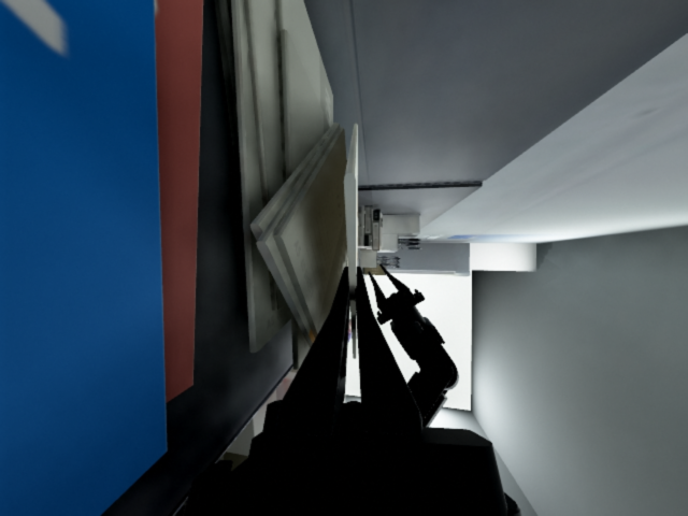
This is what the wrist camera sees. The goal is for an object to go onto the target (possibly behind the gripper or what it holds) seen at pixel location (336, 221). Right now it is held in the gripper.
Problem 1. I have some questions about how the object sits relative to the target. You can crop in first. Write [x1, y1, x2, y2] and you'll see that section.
[110, 30, 490, 410]
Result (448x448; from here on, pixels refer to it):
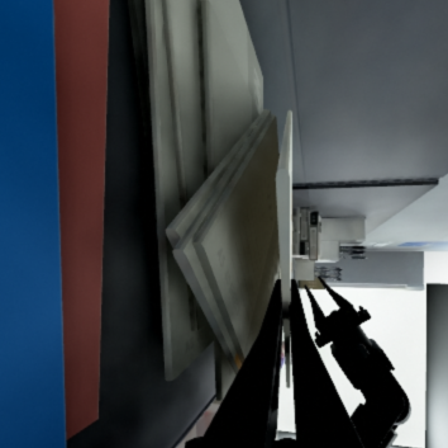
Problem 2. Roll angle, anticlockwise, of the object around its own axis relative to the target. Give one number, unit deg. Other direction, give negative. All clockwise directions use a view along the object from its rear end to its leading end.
-5
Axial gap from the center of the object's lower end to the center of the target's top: 15.1 mm
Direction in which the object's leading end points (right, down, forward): [-1.00, 0.01, 0.08]
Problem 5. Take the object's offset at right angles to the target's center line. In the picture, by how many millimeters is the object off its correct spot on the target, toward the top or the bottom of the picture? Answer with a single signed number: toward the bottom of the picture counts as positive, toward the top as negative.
-2.1 mm
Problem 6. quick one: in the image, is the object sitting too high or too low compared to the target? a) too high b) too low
a
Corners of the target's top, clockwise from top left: (276, 114), (285, 221), (255, 383), (201, 243)
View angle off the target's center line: 79°
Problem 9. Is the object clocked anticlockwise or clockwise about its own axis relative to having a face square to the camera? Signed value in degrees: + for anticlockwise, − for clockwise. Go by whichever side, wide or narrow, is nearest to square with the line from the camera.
27
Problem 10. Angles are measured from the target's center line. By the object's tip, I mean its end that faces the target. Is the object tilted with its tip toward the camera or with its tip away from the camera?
It's tilted 5° with its tip toward the camera.
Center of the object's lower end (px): (286, 223)
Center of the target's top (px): (267, 226)
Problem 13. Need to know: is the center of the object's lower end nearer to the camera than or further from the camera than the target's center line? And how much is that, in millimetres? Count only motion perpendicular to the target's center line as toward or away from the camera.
Can't tell exactly from this view: probably between 12.0 mm nearer and 10.0 mm further. A closer look or another angle would help.
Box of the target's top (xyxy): [201, 114, 285, 383]
